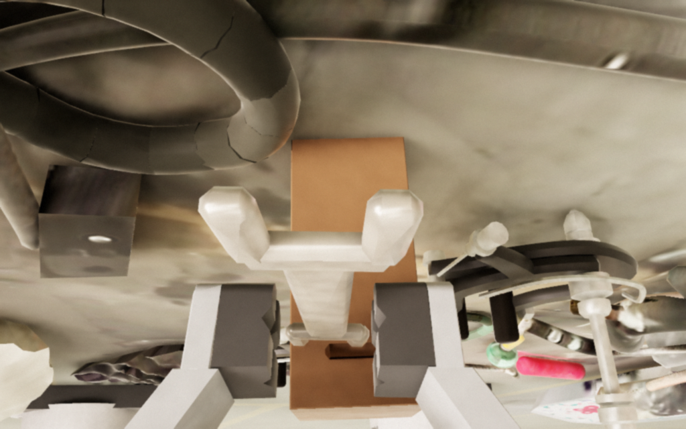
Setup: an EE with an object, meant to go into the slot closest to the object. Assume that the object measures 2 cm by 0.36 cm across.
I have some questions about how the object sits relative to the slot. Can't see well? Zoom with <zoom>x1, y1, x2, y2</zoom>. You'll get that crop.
<zoom>230, 170, 450, 390</zoom>
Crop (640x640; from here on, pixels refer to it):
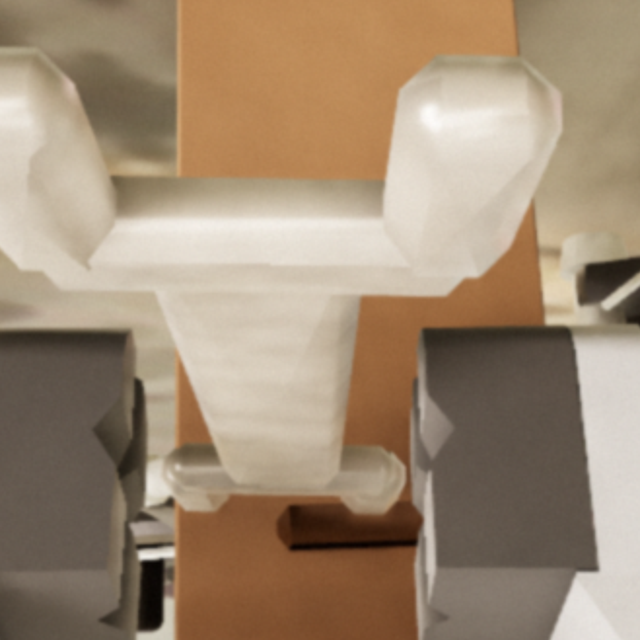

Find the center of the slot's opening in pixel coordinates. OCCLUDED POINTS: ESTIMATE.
[380, 524]

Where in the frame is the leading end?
[285, 493]

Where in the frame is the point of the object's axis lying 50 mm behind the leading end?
[272, 394]

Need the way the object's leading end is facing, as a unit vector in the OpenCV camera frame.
[-0.01, 0.34, 0.94]

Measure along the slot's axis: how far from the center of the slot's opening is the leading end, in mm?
Can't tell exactly from nearly end-on: roughly 7 to 24 mm. A look from the side would help.

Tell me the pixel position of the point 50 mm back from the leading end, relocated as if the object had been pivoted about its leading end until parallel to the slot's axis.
[268, 320]

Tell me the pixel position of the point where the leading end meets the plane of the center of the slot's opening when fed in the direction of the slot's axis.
[289, 531]

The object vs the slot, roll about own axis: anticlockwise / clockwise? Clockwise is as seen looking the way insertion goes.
Clockwise

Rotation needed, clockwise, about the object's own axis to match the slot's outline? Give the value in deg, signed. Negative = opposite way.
-3

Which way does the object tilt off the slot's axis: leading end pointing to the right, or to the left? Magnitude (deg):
0°

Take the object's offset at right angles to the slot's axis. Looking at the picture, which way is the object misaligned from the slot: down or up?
Down

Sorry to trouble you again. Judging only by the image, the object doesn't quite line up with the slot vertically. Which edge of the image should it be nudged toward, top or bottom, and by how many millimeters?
Top, 1 mm

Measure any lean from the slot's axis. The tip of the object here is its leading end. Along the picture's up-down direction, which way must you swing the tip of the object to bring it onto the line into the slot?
Downward

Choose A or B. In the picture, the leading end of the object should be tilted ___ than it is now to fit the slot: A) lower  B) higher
A

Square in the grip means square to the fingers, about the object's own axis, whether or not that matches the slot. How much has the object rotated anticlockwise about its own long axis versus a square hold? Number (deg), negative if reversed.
-1
